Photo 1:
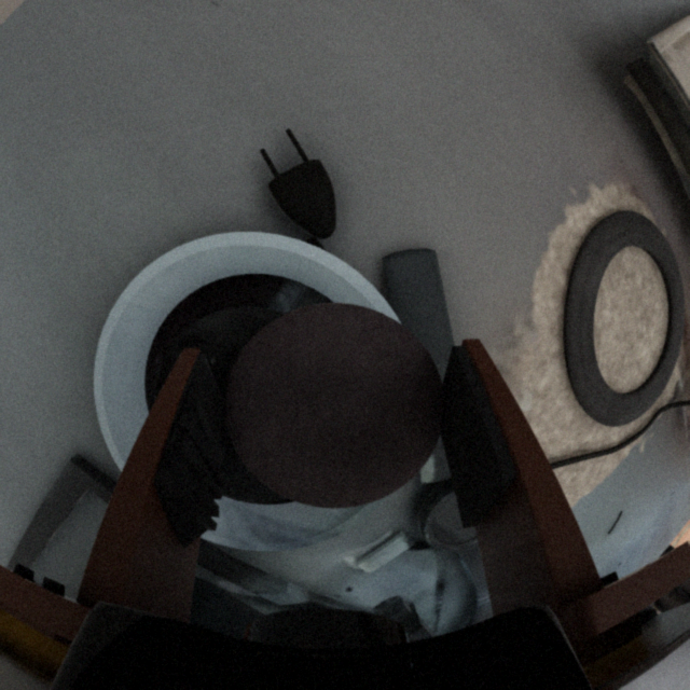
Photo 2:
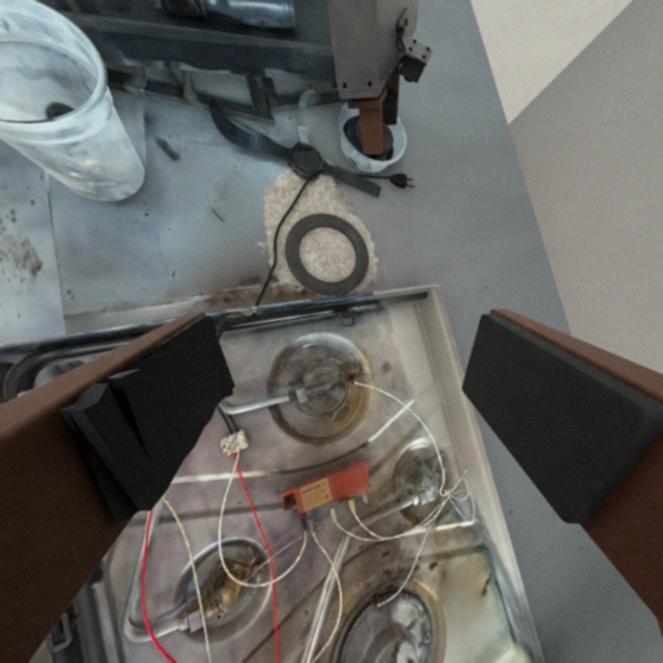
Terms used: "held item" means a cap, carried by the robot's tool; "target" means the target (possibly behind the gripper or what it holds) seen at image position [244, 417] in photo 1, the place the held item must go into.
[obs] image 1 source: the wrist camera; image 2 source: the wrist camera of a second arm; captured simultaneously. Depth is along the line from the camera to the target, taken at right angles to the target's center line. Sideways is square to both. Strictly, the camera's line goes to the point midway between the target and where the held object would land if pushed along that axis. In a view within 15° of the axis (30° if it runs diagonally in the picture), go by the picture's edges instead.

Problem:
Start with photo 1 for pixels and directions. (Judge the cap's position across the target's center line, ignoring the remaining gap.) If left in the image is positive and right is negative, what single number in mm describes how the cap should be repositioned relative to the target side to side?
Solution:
+25 mm
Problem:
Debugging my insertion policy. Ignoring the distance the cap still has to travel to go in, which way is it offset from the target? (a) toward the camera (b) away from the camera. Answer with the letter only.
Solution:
a
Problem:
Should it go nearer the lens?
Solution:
No
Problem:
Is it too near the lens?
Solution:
Yes
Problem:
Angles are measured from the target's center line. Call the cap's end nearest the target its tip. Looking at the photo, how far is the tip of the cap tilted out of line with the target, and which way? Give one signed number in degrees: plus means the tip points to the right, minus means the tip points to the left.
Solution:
3.6°
